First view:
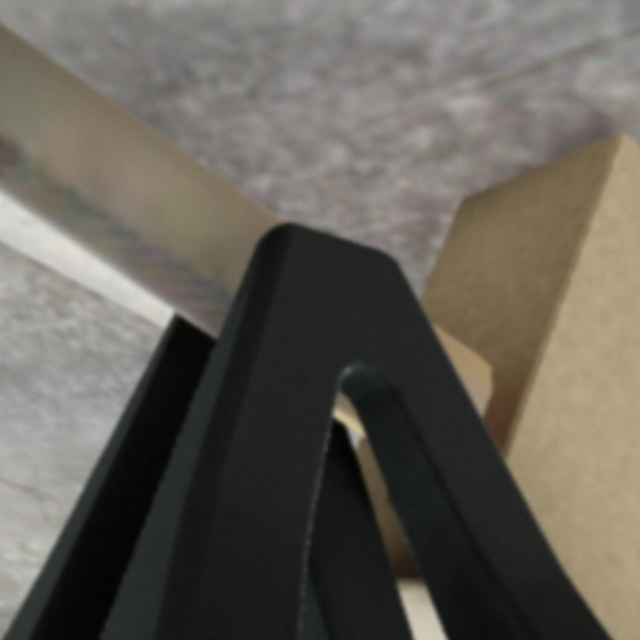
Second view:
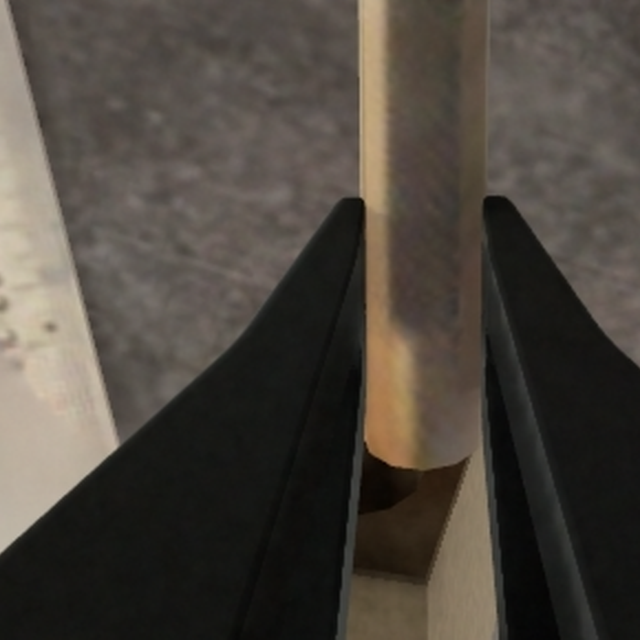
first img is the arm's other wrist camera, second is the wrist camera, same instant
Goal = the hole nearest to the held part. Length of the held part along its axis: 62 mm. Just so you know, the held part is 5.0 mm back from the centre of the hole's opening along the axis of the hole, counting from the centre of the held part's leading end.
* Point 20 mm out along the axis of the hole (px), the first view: [292, 359]

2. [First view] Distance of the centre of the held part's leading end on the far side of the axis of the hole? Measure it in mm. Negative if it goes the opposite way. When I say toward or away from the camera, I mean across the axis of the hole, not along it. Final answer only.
-7

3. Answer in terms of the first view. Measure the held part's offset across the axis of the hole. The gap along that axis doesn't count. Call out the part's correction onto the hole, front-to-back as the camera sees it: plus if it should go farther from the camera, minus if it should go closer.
+7 mm
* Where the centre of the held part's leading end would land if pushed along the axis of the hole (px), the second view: [423, 472]

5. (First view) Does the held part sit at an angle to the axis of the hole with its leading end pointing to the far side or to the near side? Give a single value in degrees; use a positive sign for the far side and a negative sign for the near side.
0
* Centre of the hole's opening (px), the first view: [434, 452]
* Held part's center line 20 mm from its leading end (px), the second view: [422, 271]
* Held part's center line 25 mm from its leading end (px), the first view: [256, 285]
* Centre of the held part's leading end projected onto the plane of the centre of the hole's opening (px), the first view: [482, 436]
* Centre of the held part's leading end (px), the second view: [423, 433]
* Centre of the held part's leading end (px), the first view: [446, 412]
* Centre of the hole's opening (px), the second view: [353, 470]
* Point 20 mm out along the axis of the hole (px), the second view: [350, 311]

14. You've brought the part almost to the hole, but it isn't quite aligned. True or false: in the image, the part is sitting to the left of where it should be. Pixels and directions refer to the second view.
False

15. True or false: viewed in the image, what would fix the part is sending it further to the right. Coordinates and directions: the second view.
False
